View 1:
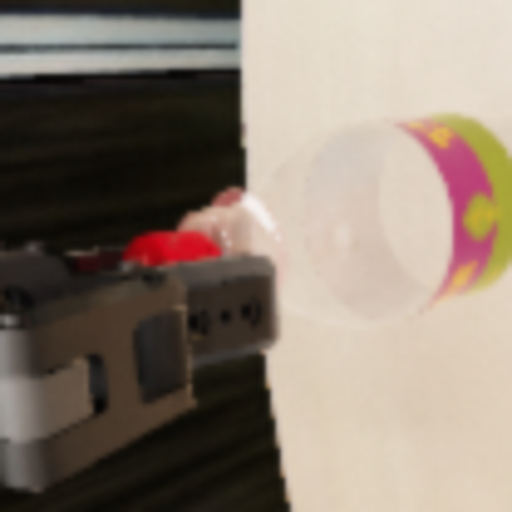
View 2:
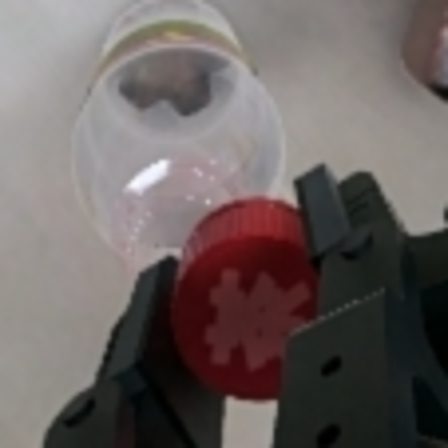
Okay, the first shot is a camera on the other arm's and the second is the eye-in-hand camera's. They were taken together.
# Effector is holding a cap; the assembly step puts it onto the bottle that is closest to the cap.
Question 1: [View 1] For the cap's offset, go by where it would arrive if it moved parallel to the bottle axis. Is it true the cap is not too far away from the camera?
Yes
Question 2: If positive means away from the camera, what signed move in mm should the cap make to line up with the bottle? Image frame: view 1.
+10.6 mm
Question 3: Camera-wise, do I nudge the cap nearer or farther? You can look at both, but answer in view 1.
farther
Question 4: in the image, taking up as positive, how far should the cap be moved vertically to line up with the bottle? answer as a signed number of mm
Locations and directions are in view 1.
+6.7 mm
